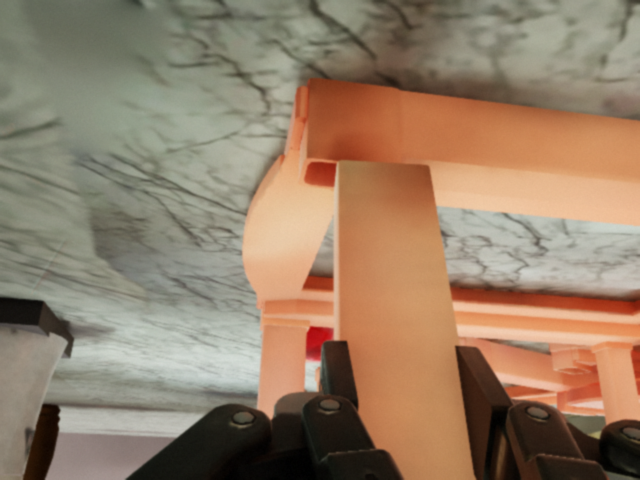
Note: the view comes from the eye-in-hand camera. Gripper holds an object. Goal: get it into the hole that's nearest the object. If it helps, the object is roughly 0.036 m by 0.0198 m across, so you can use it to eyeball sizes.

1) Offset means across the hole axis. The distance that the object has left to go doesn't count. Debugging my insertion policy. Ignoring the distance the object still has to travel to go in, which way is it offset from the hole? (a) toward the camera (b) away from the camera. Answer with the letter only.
a

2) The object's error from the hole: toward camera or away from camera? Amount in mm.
Toward camera, 11.2 mm.

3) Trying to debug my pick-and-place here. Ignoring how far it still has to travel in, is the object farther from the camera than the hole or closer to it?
Closer

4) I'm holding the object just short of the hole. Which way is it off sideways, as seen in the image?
Right.

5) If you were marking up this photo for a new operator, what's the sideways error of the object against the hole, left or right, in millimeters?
Right, 13.0 mm

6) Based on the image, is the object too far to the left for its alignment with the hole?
No

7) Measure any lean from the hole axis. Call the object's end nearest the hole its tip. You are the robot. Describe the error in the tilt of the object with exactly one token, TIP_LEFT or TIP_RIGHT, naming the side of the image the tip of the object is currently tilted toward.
TIP_LEFT

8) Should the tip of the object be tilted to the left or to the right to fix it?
The tip should be tilted to the right.

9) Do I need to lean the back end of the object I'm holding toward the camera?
No.

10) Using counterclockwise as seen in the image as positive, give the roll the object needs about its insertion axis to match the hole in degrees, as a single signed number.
-6

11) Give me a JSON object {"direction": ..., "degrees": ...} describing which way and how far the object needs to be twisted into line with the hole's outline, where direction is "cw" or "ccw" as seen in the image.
{"direction": "cw", "degrees": 6}
